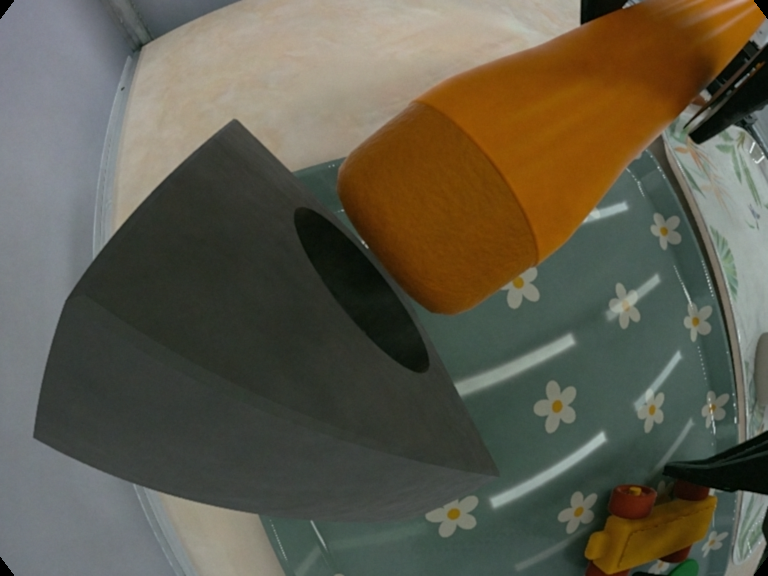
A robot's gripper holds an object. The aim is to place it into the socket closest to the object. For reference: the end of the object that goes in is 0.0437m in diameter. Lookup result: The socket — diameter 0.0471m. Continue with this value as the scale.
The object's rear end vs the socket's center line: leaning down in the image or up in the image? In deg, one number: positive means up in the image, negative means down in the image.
-1
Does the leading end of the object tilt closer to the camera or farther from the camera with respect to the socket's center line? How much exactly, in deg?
Closer, 1°
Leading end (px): (377, 256)
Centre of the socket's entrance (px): (367, 285)
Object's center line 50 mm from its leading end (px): (543, 133)
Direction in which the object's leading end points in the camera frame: [-0.79, 0.59, 0.17]
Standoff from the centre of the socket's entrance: 6.0 mm
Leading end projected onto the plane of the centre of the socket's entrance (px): (357, 272)
